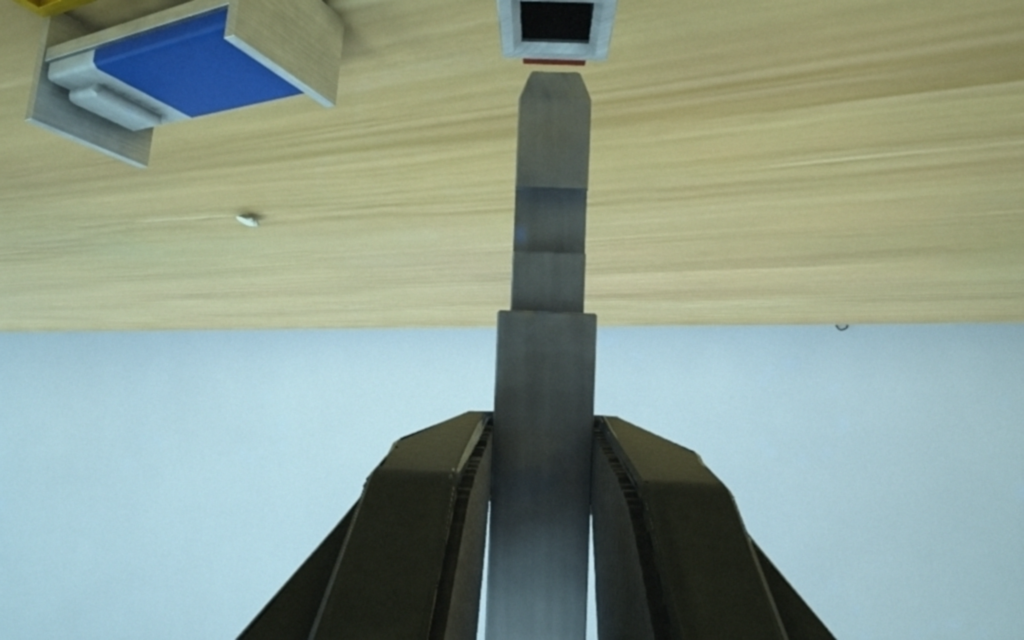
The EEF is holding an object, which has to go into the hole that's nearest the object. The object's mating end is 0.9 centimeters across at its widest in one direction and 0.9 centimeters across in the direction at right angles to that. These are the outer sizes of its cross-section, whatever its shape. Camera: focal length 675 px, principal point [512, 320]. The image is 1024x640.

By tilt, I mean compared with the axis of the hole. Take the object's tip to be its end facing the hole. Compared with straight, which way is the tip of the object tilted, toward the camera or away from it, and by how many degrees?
Toward the camera, 8°
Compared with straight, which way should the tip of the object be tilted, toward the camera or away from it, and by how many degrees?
Away from the camera, 8°
